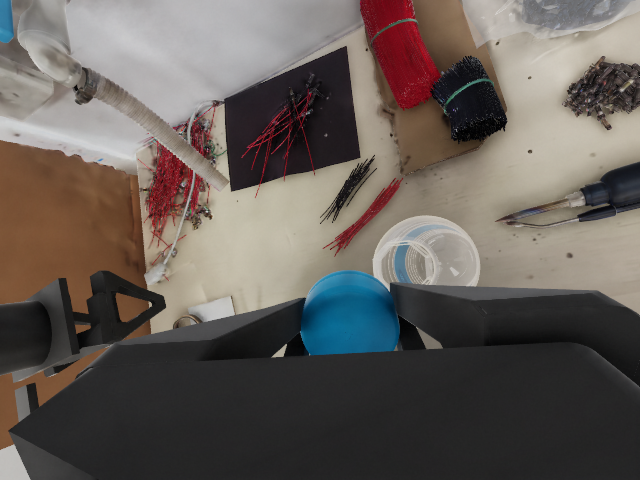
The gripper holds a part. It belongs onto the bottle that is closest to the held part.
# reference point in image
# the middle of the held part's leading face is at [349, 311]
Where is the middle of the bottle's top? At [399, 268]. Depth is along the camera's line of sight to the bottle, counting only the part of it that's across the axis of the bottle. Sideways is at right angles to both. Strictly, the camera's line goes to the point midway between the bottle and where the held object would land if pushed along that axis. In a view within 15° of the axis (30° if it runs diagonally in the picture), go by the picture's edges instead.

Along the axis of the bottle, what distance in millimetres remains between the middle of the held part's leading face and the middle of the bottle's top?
Can't tell exactly from nearly end-on: about 31 to 47 mm. A side view would settle it.

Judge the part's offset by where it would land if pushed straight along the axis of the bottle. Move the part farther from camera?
No

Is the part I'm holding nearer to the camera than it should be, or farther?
It's farther than it should be.

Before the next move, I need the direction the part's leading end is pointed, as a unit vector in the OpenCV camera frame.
[0.08, -0.27, 0.96]

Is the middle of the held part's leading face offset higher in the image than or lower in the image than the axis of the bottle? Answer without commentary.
Lower

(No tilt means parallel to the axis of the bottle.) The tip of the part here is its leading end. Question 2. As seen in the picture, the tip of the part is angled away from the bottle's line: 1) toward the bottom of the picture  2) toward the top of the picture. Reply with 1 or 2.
2

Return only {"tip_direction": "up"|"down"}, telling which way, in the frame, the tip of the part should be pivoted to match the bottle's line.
{"tip_direction": "down"}

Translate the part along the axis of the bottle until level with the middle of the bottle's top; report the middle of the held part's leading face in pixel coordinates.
[378, 299]

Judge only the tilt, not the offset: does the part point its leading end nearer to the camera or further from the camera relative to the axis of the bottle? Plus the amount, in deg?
Further, 14.4°

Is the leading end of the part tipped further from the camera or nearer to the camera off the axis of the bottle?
Further
